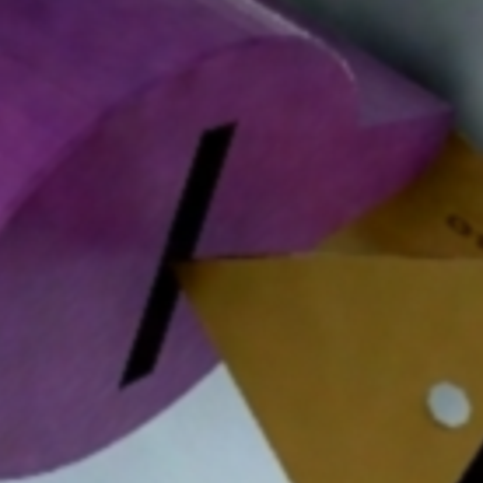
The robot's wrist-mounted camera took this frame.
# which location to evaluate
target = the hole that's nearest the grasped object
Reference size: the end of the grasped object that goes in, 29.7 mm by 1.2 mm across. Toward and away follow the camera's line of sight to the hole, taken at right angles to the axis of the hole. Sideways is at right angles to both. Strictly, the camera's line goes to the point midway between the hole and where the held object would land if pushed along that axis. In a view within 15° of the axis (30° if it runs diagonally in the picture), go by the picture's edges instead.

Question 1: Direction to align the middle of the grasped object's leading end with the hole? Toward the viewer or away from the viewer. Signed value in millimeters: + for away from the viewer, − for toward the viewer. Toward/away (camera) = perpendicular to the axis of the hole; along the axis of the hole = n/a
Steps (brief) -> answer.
Leading end at [172, 260], hole at [176, 259]
Gap along the axis ≈ 1.7 mm
Pushed straight in, it lands at [157, 251]
Its miss has a component of 19.6 px toward the viewer
Scale that way ≈ 5.06 px/mm
Offset = 19.6 / 5.06 = 3.9 mm
So: 3.9
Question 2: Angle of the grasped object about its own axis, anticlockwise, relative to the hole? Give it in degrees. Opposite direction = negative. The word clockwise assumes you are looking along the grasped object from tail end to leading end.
-8
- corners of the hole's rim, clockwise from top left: [202, 131], [237, 120], [153, 372], [118, 390]
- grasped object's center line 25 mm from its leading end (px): [388, 399]
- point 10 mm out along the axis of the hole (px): [260, 312]
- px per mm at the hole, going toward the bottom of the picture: 10.7
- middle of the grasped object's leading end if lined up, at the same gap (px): [190, 268]
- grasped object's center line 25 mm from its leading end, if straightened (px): [389, 395]
